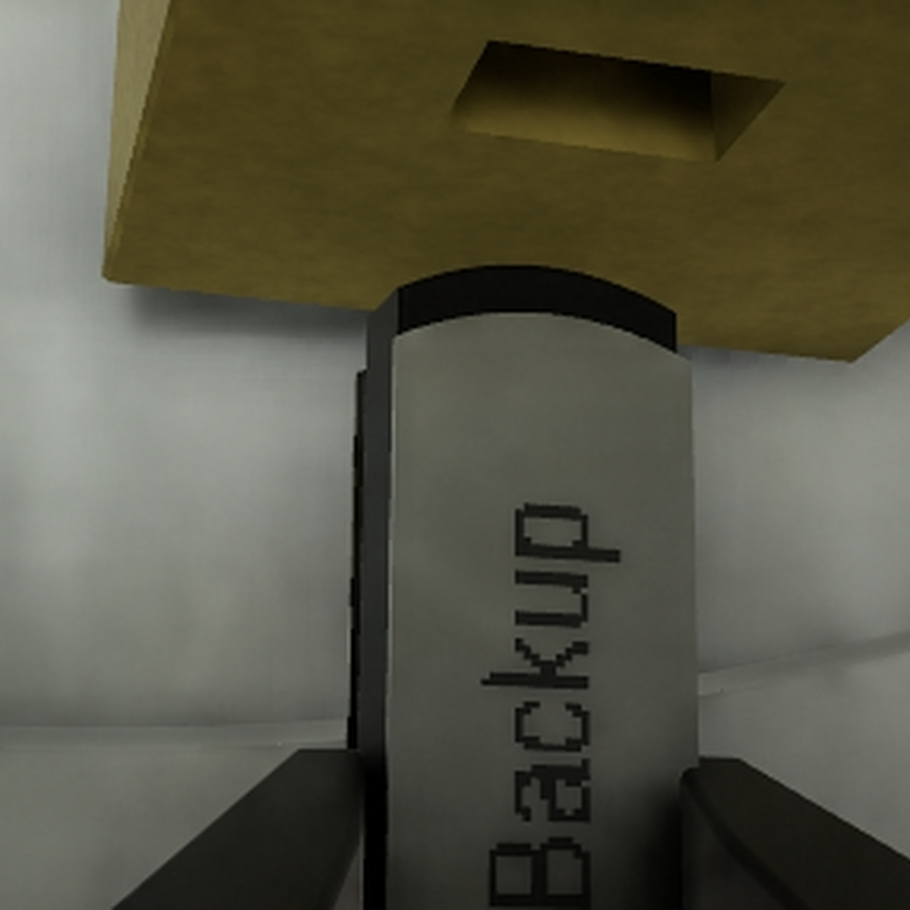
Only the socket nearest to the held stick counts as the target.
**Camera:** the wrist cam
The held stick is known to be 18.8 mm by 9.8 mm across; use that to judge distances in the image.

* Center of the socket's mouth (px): (609, 105)
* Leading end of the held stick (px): (519, 282)
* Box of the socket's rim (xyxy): [439, 39, 788, 163]
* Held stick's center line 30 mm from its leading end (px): (519, 765)
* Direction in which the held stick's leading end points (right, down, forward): [0.03, -0.98, 0.20]
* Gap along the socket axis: 12 mm
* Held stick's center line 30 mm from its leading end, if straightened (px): (531, 757)
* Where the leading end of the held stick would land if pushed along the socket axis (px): (515, 109)
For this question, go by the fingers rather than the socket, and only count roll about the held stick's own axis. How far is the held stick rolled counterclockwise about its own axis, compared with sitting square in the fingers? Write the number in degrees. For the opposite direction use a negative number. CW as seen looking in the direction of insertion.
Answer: -15
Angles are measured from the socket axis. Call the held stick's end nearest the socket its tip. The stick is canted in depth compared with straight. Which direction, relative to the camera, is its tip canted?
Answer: Toward the camera
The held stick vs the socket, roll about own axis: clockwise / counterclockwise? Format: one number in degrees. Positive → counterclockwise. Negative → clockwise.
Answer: -1
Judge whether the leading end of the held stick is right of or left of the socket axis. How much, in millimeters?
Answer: Left, 6 mm
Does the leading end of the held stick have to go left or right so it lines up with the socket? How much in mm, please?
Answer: Right, 6 mm
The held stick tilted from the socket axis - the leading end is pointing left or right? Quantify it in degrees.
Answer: Right, 2 degrees
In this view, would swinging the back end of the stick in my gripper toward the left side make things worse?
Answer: Yes
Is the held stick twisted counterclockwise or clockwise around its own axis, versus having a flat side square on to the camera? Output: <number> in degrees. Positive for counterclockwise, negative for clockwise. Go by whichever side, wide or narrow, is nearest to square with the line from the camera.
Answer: -20
